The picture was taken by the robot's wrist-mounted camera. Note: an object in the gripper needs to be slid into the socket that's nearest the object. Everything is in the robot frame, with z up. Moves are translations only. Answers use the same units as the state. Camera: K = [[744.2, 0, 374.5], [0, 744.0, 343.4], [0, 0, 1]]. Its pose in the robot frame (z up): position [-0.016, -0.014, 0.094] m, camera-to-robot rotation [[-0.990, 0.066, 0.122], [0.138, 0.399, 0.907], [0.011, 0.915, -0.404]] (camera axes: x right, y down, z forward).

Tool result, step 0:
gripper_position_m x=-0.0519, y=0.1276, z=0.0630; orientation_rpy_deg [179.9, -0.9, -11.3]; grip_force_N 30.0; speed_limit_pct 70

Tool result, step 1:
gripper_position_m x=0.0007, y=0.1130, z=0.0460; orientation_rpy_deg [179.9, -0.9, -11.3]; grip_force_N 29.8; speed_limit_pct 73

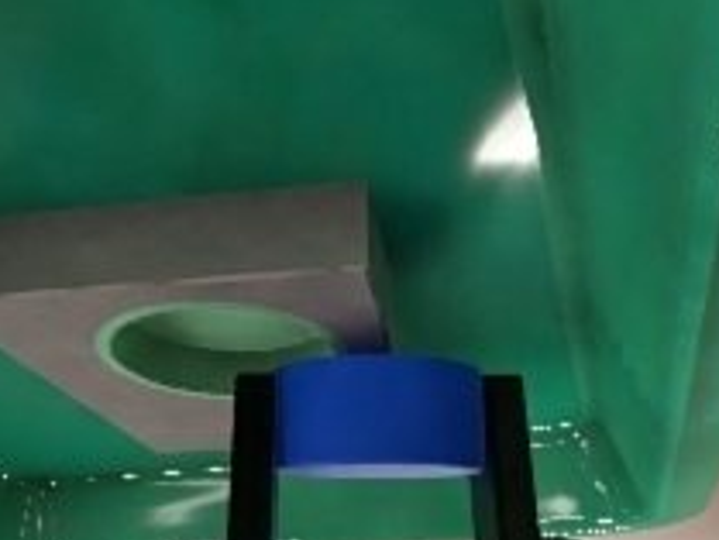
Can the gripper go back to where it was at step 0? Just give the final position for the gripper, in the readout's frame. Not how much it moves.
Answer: x=-0.0519, y=0.1276, z=0.0630
